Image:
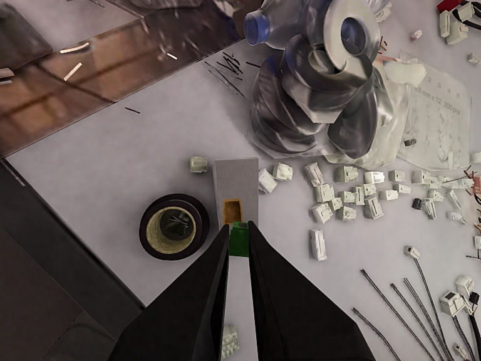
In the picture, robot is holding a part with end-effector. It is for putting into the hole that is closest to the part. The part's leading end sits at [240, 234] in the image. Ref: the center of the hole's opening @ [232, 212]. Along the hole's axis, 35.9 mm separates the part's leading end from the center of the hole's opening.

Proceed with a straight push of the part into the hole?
Not yet. Swing the part's rear end 5 deg right, pivoting on its leading end. Twist it 9 deg counterclockwise, as seen from its rear end. Move the part 3 mm left. Then guide it straight in.

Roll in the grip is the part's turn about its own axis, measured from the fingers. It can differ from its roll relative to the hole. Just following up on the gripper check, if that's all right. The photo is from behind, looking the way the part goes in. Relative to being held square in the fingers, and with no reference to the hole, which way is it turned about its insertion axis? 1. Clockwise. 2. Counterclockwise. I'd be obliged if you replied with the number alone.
1

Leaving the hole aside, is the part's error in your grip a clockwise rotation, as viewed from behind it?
Yes
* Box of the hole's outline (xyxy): [224, 200, 241, 223]
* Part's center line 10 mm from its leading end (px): [240, 244]
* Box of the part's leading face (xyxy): [228, 220, 252, 248]
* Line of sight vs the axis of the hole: 26 deg
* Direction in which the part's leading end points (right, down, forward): [-0.01, -0.28, 0.96]
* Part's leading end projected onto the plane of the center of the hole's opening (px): [236, 212]
